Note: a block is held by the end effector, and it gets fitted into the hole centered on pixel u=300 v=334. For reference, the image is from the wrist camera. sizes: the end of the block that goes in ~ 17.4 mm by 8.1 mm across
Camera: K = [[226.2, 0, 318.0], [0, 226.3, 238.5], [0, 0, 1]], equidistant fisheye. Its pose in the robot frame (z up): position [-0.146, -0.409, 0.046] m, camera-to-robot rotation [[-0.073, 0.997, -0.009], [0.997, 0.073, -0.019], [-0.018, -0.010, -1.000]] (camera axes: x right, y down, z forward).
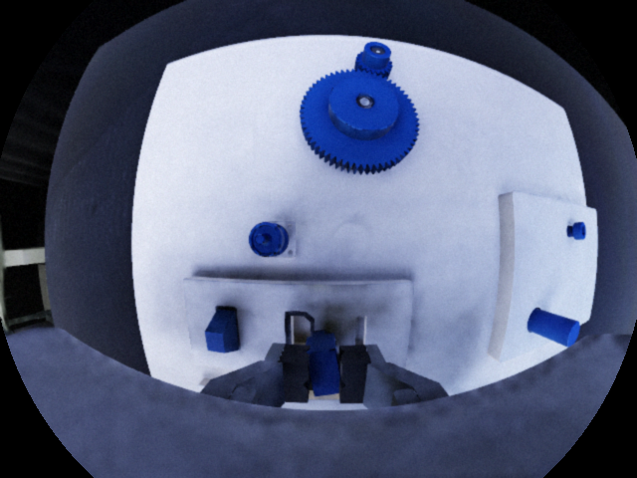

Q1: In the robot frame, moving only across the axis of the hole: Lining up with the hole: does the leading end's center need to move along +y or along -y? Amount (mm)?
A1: 11.9 mm -y
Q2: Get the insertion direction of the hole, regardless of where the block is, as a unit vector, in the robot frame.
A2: [0.00, 0.00, -1.00]
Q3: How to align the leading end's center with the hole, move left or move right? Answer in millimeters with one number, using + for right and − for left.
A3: -12.0
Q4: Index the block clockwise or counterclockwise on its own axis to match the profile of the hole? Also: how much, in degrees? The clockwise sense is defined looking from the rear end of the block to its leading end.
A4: 10° clockwise
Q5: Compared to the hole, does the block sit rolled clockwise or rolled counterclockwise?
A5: Counterclockwise
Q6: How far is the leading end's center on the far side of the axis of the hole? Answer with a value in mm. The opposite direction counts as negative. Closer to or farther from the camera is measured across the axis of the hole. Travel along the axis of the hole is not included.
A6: 4.2
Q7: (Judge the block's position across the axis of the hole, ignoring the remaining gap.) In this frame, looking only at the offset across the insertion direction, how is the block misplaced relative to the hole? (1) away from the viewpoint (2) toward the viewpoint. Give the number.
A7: 1
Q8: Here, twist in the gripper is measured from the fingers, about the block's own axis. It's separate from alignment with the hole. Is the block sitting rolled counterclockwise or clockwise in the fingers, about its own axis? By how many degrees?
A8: 11° counterclockwise
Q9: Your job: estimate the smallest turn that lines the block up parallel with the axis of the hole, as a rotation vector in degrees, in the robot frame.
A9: [-1, 1, 0]
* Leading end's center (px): [324, 346]
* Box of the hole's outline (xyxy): [290, 315, 310, 351]
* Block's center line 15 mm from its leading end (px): [324, 361]
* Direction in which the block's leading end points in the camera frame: [0.03, 0.03, 1.00]
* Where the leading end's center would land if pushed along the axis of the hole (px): [324, 344]
